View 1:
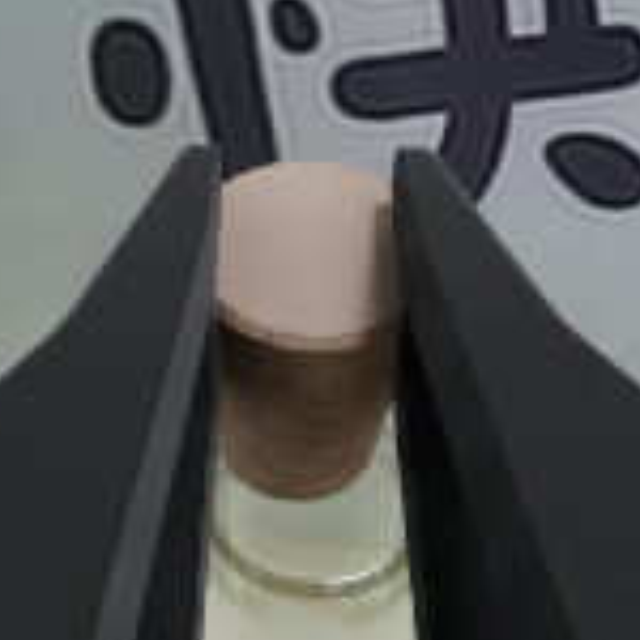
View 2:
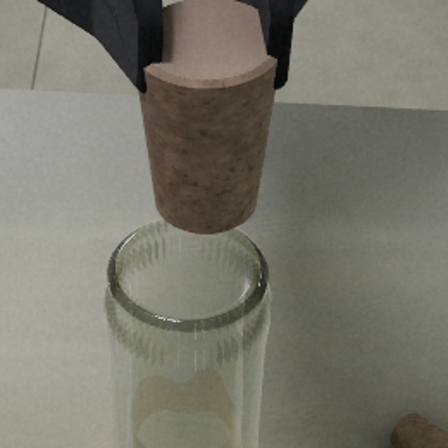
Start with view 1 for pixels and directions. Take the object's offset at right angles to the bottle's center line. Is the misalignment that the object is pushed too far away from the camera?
No
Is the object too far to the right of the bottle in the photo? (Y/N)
N
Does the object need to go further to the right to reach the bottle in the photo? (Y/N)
Y
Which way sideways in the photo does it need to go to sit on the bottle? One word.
right
